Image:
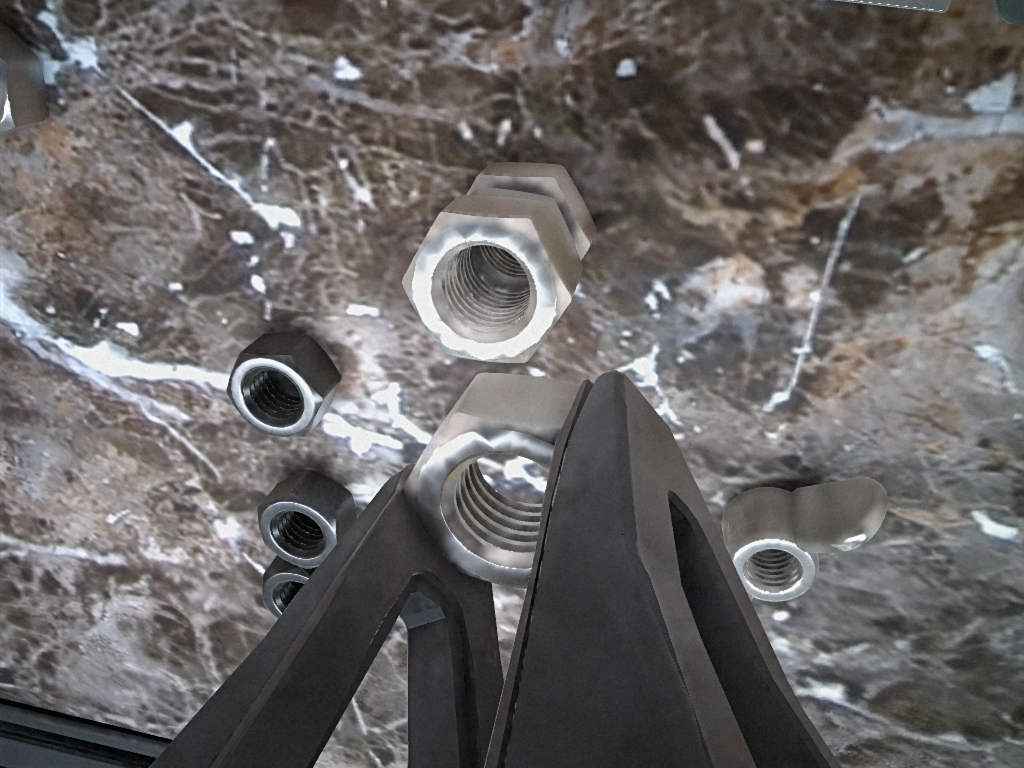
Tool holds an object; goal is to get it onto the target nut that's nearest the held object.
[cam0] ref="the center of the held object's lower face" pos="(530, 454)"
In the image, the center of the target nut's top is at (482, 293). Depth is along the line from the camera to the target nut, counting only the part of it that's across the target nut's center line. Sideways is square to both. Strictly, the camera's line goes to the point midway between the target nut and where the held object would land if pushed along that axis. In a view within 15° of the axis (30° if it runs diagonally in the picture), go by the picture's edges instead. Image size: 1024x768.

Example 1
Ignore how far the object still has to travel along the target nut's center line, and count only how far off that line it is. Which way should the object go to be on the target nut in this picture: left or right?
left
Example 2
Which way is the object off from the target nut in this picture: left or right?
right
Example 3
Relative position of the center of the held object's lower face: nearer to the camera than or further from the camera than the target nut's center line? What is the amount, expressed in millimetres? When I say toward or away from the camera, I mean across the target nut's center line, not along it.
further, 6.3 mm
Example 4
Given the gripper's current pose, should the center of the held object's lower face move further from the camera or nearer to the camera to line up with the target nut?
nearer
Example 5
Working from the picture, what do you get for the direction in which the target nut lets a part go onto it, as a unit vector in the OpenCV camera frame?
[0.21, -0.47, 0.86]
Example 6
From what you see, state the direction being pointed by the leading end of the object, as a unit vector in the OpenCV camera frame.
[0.22, -0.46, 0.86]
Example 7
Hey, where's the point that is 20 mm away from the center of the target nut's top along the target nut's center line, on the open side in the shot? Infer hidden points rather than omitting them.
(445, 348)
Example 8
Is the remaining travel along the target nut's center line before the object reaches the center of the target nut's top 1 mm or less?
no
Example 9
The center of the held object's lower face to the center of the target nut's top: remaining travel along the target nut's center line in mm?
24.0 mm
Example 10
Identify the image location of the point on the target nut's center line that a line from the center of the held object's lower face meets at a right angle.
(435, 362)
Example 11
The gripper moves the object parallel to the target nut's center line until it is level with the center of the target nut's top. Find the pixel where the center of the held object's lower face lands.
(559, 371)
